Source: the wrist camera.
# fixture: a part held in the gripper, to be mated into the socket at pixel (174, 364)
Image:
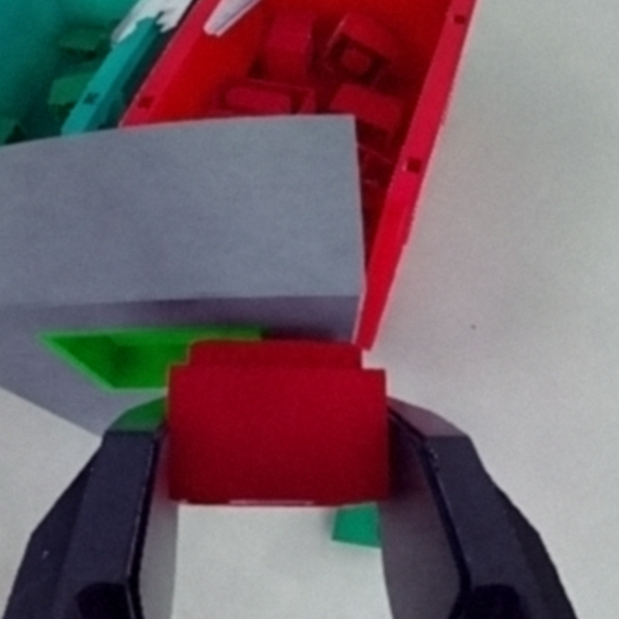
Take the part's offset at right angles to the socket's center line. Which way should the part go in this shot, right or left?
It should go left.
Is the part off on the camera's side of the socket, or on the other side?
the camera's side
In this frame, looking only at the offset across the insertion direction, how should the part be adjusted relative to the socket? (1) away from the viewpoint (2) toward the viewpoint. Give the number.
1
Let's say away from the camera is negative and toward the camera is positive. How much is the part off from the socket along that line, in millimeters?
+16.2 mm
